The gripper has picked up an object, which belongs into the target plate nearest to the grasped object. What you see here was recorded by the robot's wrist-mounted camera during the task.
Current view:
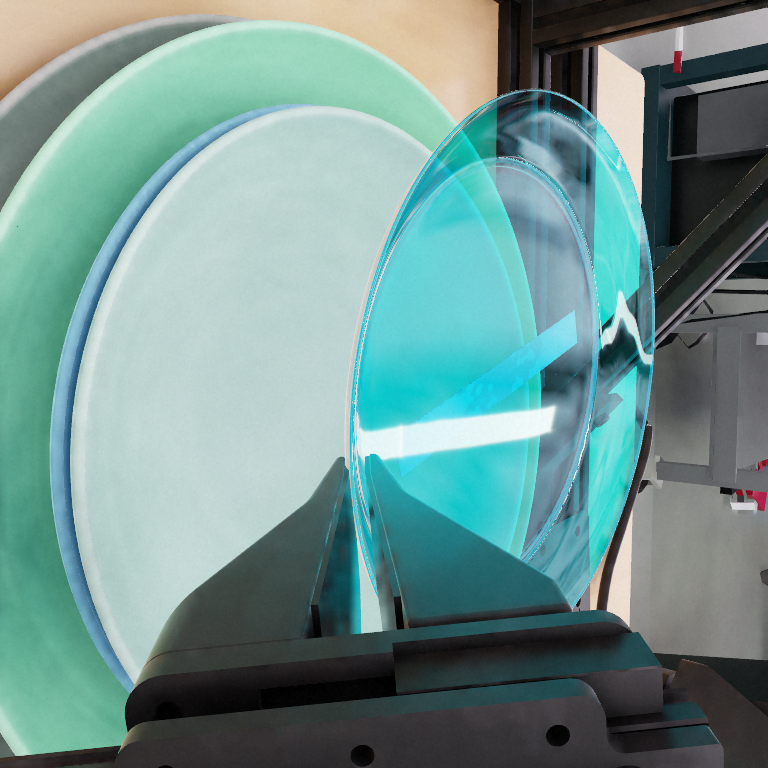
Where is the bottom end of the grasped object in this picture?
[497, 383]
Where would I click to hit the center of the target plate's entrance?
[367, 433]
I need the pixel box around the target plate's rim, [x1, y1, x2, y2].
[84, 115, 519, 753]
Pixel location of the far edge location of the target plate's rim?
[519, 437]
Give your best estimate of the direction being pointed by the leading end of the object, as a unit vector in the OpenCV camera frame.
[-0.77, -0.12, 0.63]
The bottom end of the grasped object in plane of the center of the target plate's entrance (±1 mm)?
No
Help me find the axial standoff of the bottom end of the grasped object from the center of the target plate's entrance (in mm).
42.2 mm
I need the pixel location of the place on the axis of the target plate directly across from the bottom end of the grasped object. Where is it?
[481, 444]
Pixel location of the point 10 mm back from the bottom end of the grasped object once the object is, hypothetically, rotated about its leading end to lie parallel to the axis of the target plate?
[528, 385]
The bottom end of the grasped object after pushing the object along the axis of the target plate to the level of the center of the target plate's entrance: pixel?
[384, 378]
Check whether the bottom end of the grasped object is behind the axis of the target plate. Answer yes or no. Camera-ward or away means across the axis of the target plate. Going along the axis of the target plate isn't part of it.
Yes
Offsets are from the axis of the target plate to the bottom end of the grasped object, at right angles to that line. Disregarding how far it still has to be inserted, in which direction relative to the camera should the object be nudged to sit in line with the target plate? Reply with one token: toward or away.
toward
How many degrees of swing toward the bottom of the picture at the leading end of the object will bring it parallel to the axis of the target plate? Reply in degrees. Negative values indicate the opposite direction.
+5
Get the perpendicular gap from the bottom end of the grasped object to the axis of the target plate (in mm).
18.8 mm
